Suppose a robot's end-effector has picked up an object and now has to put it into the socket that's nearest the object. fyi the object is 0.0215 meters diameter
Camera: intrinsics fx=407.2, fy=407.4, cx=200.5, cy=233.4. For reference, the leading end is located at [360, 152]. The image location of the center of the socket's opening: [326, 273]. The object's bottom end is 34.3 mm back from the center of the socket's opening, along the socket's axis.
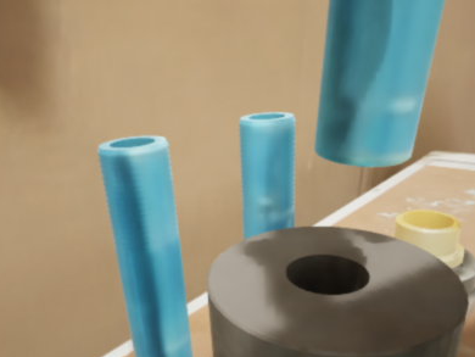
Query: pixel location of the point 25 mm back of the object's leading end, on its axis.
[378, 35]
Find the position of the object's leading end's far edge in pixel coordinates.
[360, 140]
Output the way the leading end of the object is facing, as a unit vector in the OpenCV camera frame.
[0.03, 0.88, 0.47]
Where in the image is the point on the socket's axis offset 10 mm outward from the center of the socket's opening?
[328, 240]
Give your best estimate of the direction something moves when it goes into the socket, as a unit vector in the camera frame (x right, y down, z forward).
[0.08, 0.91, 0.40]
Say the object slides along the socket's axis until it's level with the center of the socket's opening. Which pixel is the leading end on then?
[350, 278]
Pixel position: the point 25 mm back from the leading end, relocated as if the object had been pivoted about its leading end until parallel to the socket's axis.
[369, 36]
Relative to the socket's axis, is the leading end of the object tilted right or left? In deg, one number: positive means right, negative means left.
-4
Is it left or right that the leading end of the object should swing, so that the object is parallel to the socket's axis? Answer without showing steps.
right
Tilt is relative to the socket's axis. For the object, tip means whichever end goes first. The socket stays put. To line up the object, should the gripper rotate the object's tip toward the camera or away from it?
Rotate the tip 3° toward the camera.
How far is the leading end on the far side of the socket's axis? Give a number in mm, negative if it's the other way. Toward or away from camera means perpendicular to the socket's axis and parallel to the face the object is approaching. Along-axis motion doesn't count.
-2
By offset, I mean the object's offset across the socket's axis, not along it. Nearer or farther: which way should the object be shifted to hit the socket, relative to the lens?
Farther
